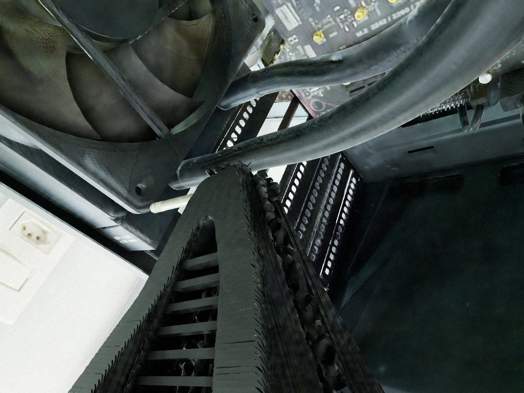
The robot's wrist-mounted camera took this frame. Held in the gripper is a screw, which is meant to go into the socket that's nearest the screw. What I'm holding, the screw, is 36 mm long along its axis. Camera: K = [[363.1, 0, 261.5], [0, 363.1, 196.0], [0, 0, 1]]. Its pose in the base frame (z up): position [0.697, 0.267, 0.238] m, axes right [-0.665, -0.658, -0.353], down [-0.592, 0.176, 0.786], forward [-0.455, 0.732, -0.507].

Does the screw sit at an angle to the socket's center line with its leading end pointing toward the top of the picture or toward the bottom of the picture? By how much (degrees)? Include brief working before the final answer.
Leading end at (153, 208)
20 mm back along its center line: (187, 200)
If it were straight, that would be at (186, 200)
The difference has a component of 0.5 px toward the top of the picture
At about 3.31 px/mm, that's 0.5 / 3.31 = 0.2 mm
Its tail end leans asin(0.2 / 20) = 1° that way, so its leading end points toward the bottom of the picture
Final answer: down, 1°
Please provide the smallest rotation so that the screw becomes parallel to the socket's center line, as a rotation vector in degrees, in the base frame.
[-1, 0, 0]
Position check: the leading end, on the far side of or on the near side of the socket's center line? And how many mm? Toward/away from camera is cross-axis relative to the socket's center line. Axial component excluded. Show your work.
Leading end at (153, 208), socket at (141, 190)
Gap along the axis ≈ 1.5 mm
Pushed straight in, it lands at (151, 208)
Its miss has a component of 4.7 px to the far side
Scale that way ≈ 2.7 px/mm
Offset = 4.7 / 2.7 = 1.7 mm
Final answer: far side, 1.7 mm
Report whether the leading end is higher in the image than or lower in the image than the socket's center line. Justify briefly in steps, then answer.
Leading end at (153, 208), socket at (141, 190)
Gap along the axis ≈ 1.5 mm
Pushed straight in, it lands at (151, 208)
Its miss has a component of 20.6 px toward the bottom of the picture
Scale that way ≈ 2.94 px/mm
Offset = 20.6 / 2.94 = 7.0 mm
Final answer: lower
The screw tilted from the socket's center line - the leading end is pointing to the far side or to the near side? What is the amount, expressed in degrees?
near side, 1°
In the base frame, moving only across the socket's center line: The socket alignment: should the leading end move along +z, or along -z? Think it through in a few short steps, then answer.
Move toward the bottom of the picture ≈ -7.0 mm, along [-0.78, 0.05, 0.63]
Move to the far side ≈ -1.7 mm, along [-0.62, 0.04, -0.78]
z: -7.0 × 0.63 + -1.7 × -0.78 = -3.1 mm
Final answer: -z
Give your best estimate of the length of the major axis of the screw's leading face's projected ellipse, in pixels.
10 px
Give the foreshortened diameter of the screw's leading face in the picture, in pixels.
9 px
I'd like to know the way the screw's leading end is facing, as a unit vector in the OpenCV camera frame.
[-0.71, 0.15, 0.69]
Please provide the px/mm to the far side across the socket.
2.7
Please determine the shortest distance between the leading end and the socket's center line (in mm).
7.2 mm
